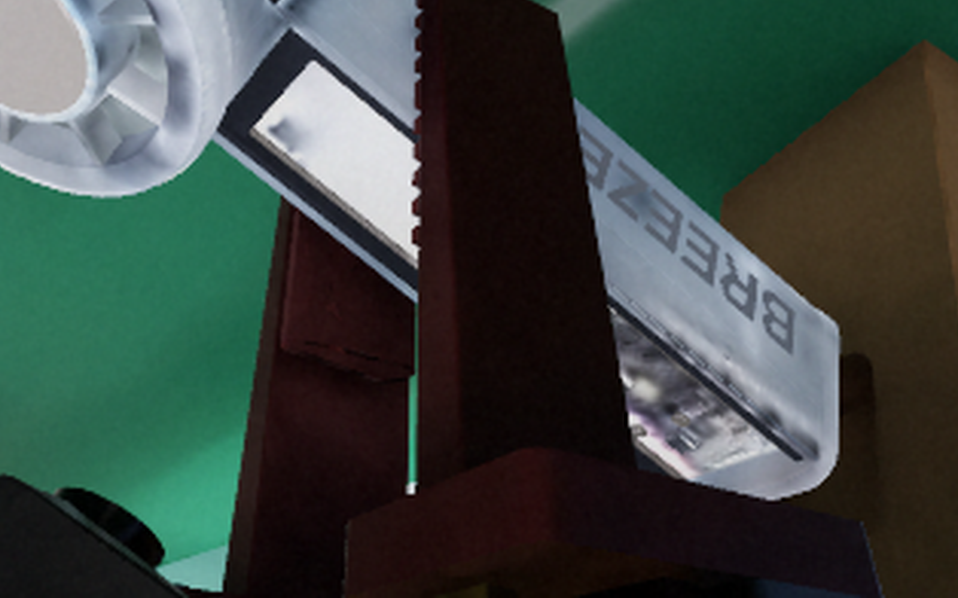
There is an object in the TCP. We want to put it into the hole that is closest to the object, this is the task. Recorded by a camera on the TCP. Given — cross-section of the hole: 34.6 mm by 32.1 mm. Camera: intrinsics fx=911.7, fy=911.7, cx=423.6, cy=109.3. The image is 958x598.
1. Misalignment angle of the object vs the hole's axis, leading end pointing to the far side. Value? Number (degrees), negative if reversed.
5
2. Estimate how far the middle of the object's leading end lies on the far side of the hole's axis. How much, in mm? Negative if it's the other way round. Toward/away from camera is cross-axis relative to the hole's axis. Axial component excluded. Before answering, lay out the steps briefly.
Leading end at (763, 418), hole at (799, 465)
Gap along the axis ≈ 9.1 mm
Pushed straight in, it lands at (807, 447)
Its miss has a component of 1.5 px to the far side
Scale that way ≈ 3.87 px/mm
Offset = 1.5 / 3.87 = 0.4 mm
Answer: 0.4
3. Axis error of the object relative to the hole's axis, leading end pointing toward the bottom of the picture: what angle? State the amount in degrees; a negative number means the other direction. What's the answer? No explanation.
7
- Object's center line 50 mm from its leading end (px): (537, 229)
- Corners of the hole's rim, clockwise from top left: (739, 411), (871, 341), (881, 538), (725, 591)
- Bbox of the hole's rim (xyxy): [725, 341, 881, 591]
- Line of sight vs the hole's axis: 56 deg
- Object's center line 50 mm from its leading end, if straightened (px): (509, 255)
